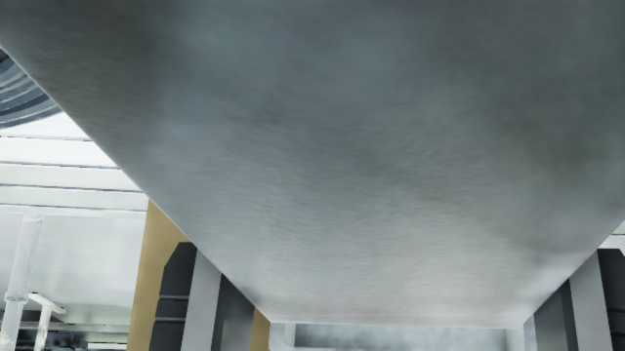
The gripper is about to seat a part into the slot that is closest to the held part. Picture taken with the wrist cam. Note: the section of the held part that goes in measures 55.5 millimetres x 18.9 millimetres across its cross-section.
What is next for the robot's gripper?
Swing the part's rear end 4 degrees right, pivoting on its leading end. Move the part 2.9 mm right and 2.1 mm down in the image. Then push it straight in.
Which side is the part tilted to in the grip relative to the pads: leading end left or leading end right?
Right
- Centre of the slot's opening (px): (402, 307)
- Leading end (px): (391, 284)
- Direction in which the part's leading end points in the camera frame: [0.15, 0.39, 0.91]
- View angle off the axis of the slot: 12 degrees
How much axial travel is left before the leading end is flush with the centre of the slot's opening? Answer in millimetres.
Can't tell exactly when looking along the axis: probably 3 to 21 mm. A side view would settle it.
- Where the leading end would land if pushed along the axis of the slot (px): (390, 299)
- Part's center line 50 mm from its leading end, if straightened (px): (400, 207)
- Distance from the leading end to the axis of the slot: 3.6 mm
